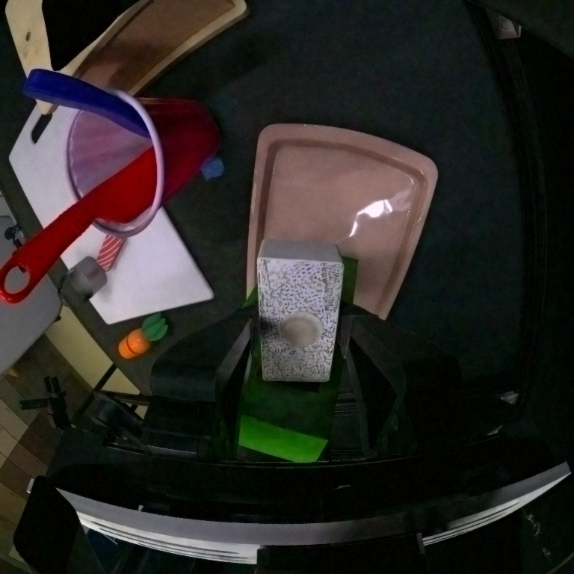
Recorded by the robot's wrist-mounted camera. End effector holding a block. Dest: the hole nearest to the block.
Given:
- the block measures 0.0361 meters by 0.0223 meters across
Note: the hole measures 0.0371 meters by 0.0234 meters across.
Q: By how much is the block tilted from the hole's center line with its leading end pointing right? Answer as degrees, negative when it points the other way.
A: +6.5
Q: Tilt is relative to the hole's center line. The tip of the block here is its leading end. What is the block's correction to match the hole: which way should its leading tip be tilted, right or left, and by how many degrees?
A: Left, 6.5 degrees
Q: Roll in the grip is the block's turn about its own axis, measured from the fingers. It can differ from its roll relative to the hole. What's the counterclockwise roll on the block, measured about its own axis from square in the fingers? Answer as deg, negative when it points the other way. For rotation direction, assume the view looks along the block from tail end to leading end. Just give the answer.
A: -2.3
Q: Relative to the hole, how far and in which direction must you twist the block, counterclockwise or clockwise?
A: Twist it 13.4° clockwise.
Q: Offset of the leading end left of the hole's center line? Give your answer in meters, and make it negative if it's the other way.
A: -0.0018
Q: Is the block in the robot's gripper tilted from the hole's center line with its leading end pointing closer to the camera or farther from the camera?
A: Closer
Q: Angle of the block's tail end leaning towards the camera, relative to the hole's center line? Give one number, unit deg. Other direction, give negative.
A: -6.5
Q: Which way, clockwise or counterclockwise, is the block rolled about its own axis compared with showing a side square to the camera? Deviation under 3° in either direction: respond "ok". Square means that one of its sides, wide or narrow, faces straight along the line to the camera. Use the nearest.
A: ok
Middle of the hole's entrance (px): [292, 369]
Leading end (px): [296, 367]
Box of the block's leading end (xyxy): [262, 354, 328, 382]
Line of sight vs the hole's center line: 36.7°
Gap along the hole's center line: 0.0029 m
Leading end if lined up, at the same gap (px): [293, 367]
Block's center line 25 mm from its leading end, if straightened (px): [302, 338]
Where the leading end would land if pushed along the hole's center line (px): [295, 370]
